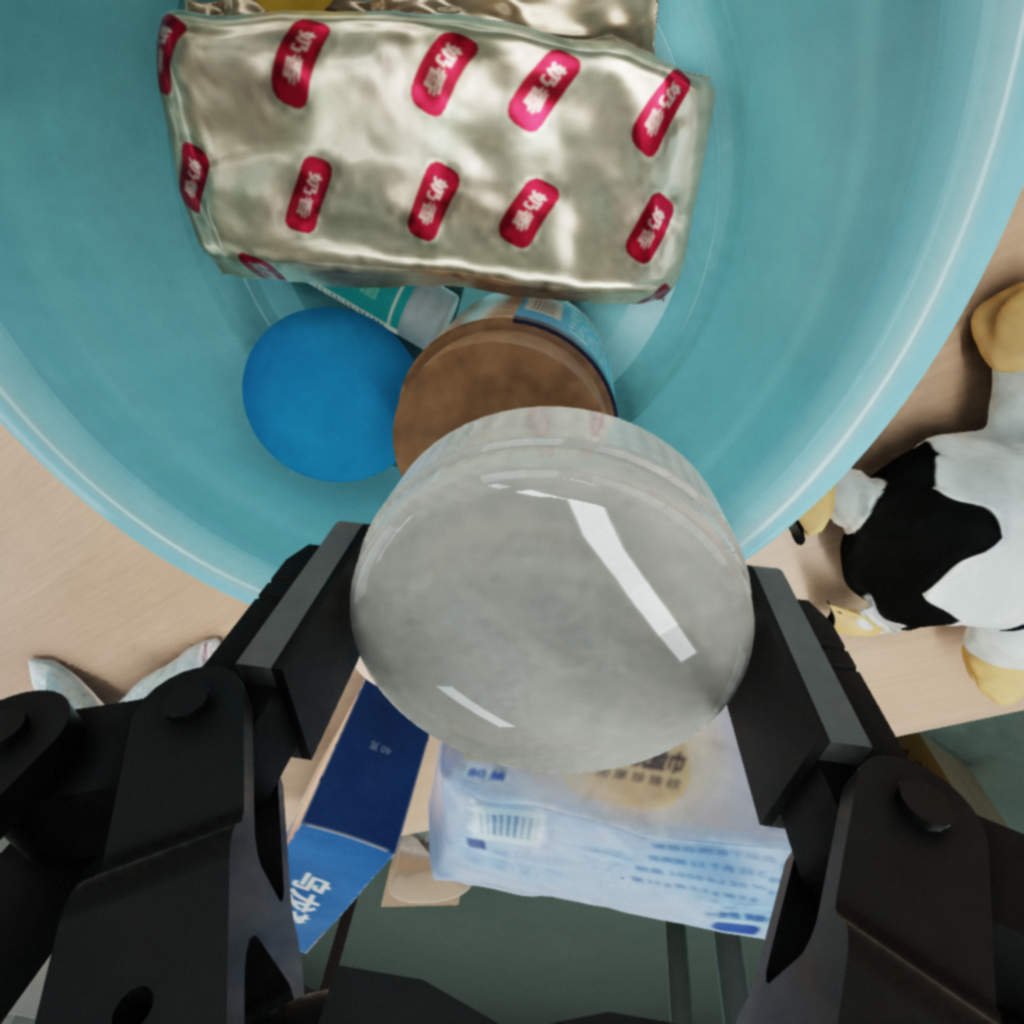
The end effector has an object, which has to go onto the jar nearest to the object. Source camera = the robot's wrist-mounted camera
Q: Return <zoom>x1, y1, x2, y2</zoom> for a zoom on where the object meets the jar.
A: <zoom>320, 220, 930, 830</zoom>
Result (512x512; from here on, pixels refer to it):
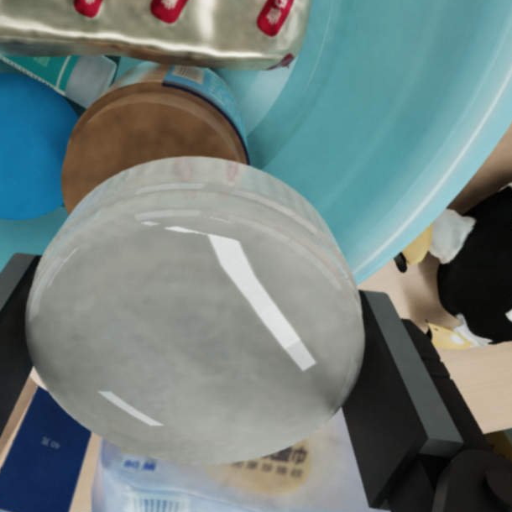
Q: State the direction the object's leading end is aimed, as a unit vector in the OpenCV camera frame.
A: [0.12, -0.50, 0.86]
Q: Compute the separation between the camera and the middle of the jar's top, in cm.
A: 14.2 cm
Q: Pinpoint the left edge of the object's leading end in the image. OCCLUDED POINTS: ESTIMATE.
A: (53, 264)
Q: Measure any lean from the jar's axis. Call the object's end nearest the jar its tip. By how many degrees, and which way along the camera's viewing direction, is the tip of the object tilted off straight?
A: 2.7° away from the camera
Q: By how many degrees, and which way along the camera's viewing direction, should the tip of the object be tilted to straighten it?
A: 2.7° toward the camera
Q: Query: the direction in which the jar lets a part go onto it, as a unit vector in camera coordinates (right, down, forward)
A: [0.12, -0.54, 0.84]
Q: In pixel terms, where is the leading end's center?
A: (192, 293)
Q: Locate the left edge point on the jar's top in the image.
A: (60, 177)
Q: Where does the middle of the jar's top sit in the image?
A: (150, 196)
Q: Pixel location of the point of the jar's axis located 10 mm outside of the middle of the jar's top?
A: (145, 210)
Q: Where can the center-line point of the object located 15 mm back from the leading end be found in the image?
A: (188, 335)
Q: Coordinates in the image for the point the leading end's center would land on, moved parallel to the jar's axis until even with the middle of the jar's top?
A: (200, 207)
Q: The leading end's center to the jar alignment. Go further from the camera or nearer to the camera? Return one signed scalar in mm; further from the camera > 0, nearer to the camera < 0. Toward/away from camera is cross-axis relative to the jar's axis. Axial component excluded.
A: 0
